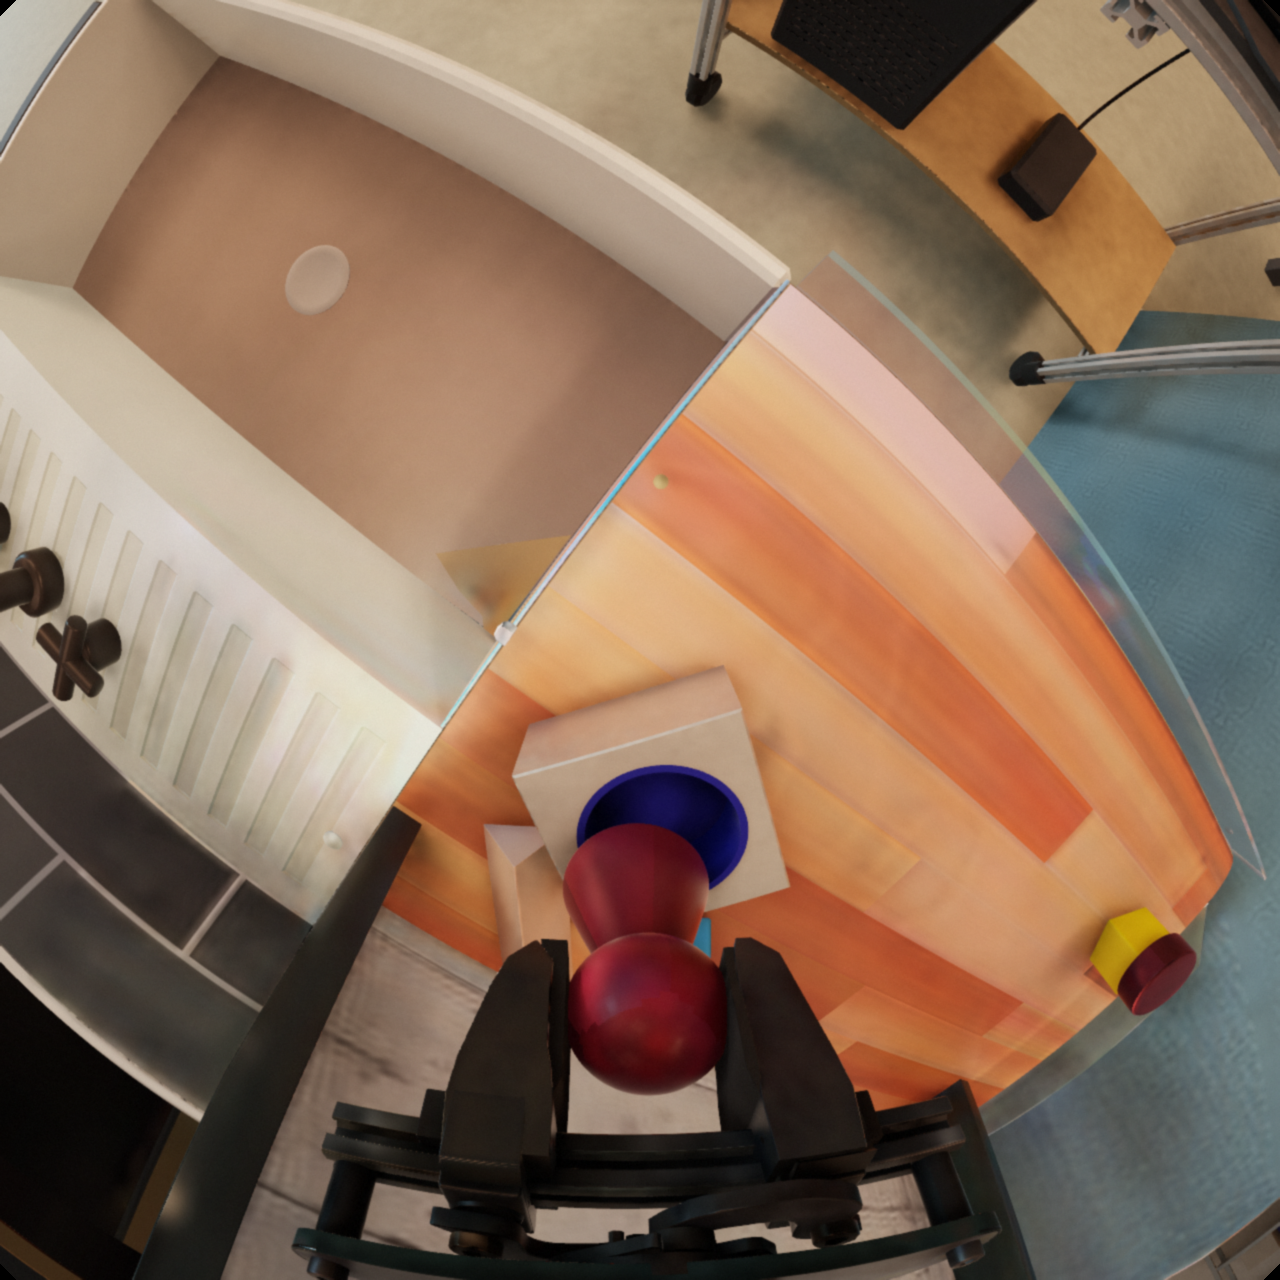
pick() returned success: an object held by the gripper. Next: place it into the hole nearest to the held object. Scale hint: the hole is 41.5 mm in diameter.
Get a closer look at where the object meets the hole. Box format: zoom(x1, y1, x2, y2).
zoom(250, 630, 900, 1280)
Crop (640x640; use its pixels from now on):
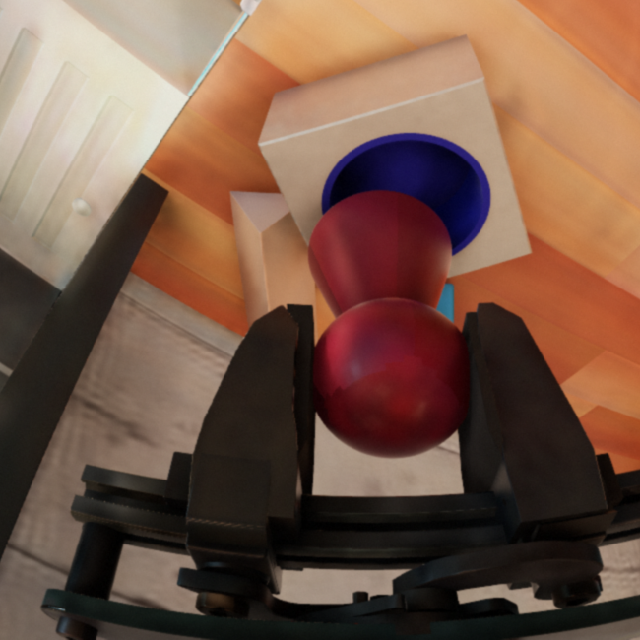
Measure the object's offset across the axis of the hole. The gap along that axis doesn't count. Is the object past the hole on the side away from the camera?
Yes
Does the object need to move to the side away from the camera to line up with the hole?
No
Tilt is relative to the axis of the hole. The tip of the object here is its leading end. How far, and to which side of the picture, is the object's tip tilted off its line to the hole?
2° to the left
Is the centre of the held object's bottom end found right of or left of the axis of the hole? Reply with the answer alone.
Left
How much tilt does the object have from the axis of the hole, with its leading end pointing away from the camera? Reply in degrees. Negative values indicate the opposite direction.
14
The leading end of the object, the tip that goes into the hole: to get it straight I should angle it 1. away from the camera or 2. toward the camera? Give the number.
2
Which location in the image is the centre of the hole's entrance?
(406, 206)
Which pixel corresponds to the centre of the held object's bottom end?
(379, 254)
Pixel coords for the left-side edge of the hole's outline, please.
(329, 209)
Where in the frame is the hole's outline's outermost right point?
(483, 200)
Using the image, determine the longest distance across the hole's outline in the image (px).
154 px
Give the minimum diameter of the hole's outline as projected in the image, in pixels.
122 px
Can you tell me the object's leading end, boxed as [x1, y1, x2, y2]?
[308, 188, 451, 313]
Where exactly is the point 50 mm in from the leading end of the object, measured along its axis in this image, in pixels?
(388, 360)
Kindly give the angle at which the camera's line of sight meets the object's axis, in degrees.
26 degrees
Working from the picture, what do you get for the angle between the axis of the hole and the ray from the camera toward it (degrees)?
36 degrees
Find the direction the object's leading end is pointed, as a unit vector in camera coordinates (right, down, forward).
[-0.04, -0.05, 1.00]
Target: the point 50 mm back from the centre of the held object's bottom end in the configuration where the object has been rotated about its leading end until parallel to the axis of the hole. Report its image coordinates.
(383, 401)
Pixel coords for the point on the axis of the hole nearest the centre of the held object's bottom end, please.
(407, 217)
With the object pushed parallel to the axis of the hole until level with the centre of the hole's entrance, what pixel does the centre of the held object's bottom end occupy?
(379, 242)
